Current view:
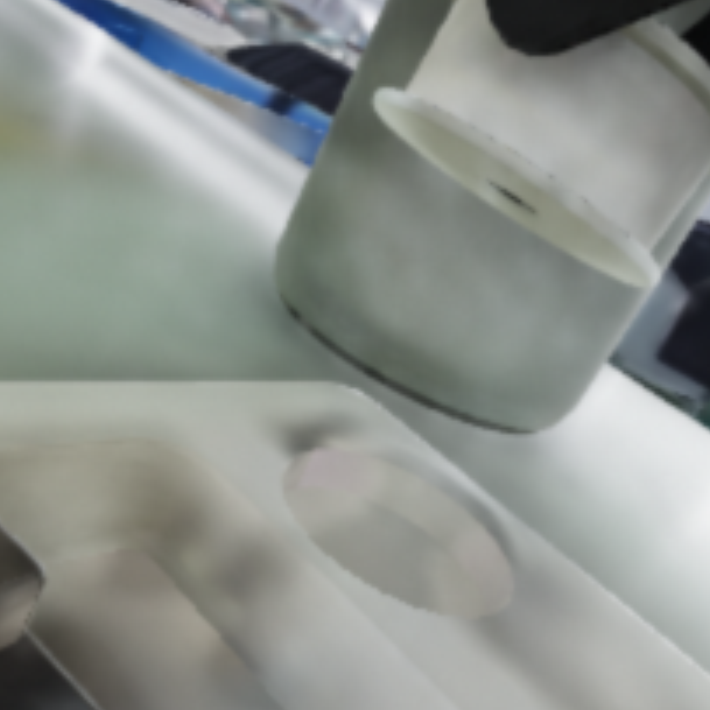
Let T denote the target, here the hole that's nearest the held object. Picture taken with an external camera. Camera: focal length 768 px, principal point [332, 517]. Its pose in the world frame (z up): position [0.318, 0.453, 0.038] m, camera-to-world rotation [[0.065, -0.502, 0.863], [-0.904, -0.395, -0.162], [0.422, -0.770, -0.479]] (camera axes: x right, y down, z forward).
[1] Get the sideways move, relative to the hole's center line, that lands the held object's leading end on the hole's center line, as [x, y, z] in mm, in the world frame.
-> [6.1, -7.7, 0.0]
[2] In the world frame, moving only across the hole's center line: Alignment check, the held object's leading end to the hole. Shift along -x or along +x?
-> +x
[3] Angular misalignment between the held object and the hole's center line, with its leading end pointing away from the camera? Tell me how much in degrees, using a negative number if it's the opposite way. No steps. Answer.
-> -9
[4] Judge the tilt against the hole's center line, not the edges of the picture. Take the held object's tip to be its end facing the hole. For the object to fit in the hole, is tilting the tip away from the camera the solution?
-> Yes
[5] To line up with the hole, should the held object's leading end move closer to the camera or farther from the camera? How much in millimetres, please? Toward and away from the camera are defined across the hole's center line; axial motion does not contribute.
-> 7.8 mm farther
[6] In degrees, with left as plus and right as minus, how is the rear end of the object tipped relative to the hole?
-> -4°
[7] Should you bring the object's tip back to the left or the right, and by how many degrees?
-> The right, 4°
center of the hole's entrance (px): [400, 525]
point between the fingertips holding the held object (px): [536, 108]
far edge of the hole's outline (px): [422, 479]
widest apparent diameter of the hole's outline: 262 px
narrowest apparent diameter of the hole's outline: 117 px
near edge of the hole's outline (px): [370, 587]
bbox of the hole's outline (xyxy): [281, 449, 513, 618]
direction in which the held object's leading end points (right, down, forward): [-0.52, 0.79, 0.33]
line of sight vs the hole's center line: 63°
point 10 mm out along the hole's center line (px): [446, 448]
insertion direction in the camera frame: [-0.42, 0.77, 0.48]
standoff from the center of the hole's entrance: 33.0 mm
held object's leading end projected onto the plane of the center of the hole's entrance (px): [330, 526]
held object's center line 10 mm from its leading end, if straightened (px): [585, 63]
